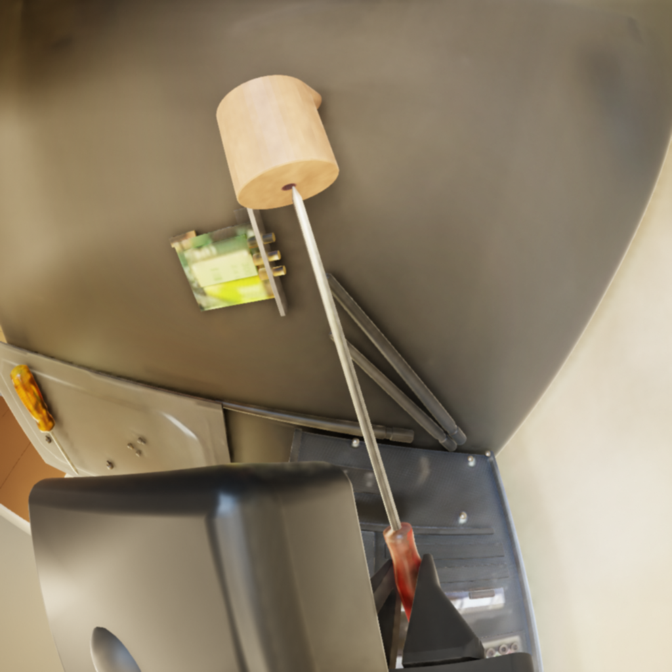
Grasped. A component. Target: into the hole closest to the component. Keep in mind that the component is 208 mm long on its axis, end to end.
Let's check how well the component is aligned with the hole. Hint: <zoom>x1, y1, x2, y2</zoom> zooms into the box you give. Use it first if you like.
<zoom>240, 160, 340, 260</zoom>
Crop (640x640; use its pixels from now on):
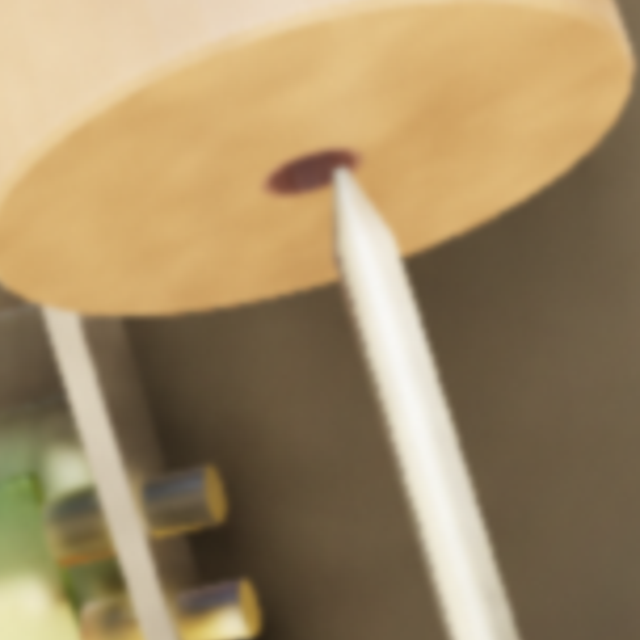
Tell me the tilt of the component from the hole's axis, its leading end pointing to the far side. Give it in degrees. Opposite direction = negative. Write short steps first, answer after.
If it were straight, the component would be seen about 67° from end-on
It's seen about 61° from end-on
Its rear end leans 67 - 61 = 6° to the near side, so its leading end points to the far side
Final answer: 6
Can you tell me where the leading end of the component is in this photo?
[340, 171]
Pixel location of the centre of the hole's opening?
[312, 172]
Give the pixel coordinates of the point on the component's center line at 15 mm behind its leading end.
[400, 371]
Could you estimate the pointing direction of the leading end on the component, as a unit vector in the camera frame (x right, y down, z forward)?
[-0.29, -0.96, 0.05]
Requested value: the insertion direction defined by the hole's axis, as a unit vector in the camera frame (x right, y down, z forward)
[-0.30, -0.95, -0.05]
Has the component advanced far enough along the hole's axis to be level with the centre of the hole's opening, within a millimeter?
yes
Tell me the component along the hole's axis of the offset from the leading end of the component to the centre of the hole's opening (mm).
0.5
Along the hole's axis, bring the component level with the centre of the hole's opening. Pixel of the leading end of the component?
[338, 164]
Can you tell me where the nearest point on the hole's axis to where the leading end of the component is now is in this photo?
[314, 179]
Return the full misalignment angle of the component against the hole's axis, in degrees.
6
